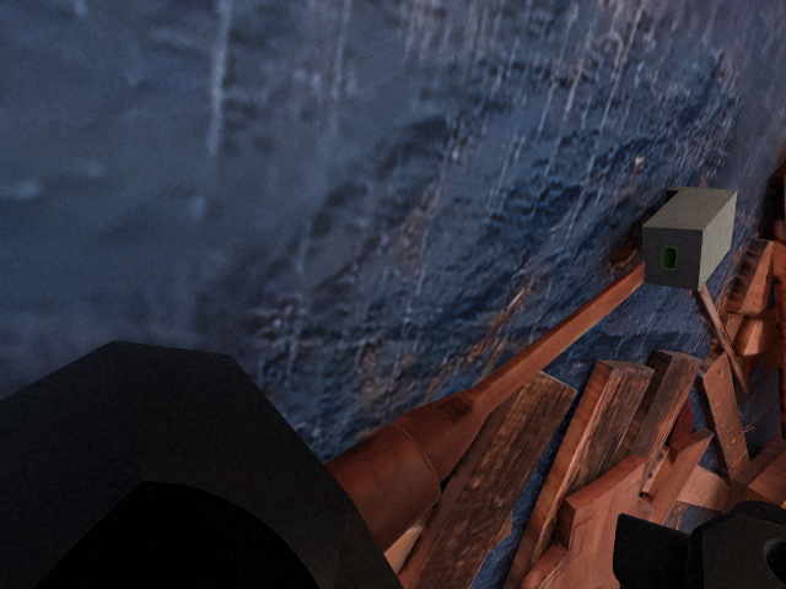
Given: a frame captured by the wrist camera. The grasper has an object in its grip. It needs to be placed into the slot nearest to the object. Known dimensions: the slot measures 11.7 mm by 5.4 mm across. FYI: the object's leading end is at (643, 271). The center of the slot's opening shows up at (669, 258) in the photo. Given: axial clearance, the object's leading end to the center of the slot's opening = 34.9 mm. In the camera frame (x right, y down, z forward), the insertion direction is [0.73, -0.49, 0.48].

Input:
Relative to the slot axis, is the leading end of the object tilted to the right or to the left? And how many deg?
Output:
right, 7°

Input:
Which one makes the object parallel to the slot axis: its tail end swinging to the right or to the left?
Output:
right

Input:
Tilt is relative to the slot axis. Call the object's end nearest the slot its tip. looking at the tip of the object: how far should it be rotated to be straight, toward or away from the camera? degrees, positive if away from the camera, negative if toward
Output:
+5°

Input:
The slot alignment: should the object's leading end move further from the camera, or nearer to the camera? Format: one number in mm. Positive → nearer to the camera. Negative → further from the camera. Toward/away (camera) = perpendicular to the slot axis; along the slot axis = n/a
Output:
-9.8

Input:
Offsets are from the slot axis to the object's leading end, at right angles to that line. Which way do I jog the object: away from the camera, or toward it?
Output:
away

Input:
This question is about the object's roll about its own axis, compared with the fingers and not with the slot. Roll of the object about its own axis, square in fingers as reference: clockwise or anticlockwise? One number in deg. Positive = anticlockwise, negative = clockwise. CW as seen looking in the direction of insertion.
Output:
0

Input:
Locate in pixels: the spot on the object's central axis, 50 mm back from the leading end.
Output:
(571, 326)

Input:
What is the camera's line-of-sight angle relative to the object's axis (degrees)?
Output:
40°

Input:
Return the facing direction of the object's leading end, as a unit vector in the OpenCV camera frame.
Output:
[0.81, -0.46, 0.36]

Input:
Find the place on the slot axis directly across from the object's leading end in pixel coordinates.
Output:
(640, 291)

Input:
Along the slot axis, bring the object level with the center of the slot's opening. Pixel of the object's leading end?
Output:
(673, 238)
